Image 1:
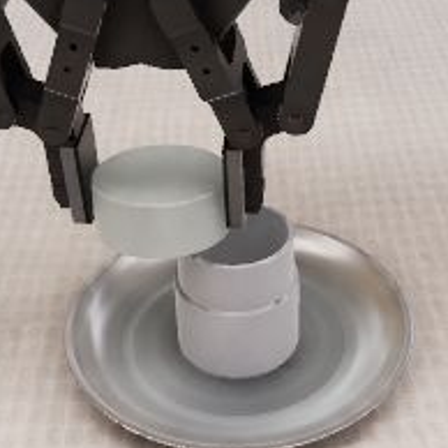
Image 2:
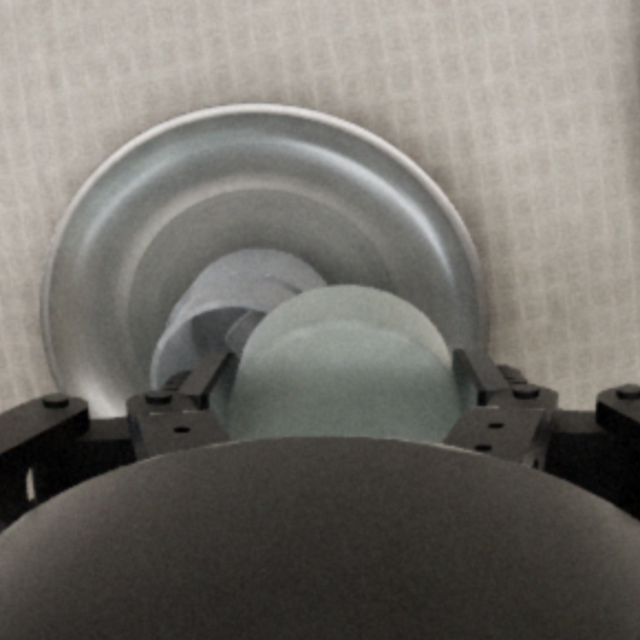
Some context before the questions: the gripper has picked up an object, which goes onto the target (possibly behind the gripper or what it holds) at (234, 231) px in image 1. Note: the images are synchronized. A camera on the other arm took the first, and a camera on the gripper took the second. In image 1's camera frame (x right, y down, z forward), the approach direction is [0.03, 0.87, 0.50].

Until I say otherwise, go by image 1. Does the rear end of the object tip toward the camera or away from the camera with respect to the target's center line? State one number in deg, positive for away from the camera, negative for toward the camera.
6

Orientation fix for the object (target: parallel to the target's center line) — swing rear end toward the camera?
Yes

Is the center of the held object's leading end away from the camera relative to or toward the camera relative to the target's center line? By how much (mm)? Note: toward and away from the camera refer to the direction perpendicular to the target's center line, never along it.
2.1 mm away

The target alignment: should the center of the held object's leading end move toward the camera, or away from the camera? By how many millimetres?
2.1 mm toward
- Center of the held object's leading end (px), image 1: (163, 224)
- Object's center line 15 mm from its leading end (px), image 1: (161, 189)
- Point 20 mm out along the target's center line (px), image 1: (233, 188)
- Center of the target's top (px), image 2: (237, 384)
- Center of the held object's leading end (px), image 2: (345, 382)
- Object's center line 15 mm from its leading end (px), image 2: (344, 412)
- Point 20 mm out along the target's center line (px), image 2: (224, 416)
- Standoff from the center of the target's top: 4.0 mm
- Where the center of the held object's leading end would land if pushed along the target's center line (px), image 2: (345, 376)
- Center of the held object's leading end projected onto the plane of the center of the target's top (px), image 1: (164, 232)

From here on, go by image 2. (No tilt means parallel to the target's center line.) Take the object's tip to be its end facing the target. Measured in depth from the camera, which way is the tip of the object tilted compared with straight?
Toward the camera

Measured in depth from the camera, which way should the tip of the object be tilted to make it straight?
Away from the camera

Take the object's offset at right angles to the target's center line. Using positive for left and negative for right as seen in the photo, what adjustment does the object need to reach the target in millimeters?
+25.7 mm

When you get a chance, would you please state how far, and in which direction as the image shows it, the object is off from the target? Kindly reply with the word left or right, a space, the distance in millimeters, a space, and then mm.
right 25.7 mm
